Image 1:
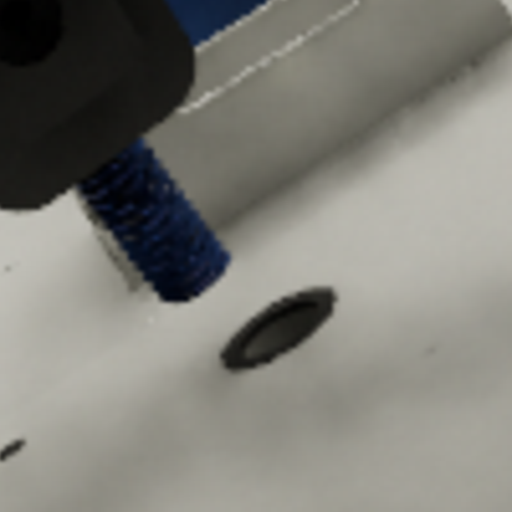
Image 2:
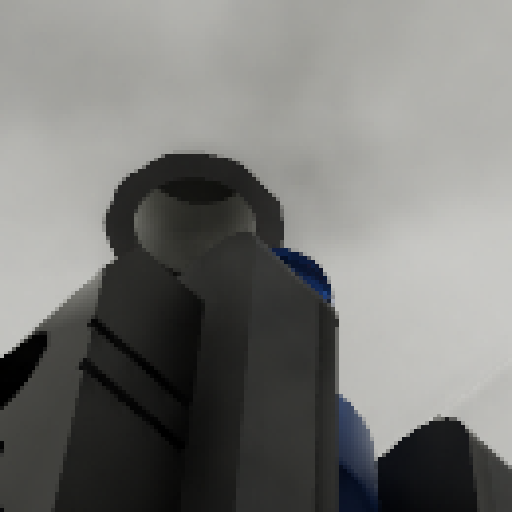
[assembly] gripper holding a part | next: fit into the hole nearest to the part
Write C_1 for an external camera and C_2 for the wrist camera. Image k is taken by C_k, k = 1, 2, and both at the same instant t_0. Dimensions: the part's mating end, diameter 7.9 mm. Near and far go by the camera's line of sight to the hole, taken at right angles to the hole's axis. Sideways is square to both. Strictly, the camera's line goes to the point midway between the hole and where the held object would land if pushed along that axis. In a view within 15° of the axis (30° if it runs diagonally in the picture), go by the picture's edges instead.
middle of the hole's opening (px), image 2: (194, 230)
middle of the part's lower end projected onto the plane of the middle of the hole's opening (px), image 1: (234, 337)

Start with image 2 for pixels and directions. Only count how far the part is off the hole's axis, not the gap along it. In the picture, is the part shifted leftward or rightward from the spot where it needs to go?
It's shifted rightward.

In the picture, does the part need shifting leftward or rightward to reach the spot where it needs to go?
It needs shifting leftward.
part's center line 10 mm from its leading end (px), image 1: (134, 197)
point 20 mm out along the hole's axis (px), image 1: (164, 148)
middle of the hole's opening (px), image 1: (278, 328)
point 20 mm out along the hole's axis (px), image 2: (181, 409)
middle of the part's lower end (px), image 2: (274, 293)
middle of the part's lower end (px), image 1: (196, 279)

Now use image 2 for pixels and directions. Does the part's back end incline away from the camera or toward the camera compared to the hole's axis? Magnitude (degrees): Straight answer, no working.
toward, 7 degrees
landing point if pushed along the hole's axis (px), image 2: (275, 236)

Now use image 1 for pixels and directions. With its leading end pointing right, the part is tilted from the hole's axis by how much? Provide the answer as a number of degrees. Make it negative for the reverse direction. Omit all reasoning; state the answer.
4

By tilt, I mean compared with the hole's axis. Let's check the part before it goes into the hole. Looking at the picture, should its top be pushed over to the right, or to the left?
Right
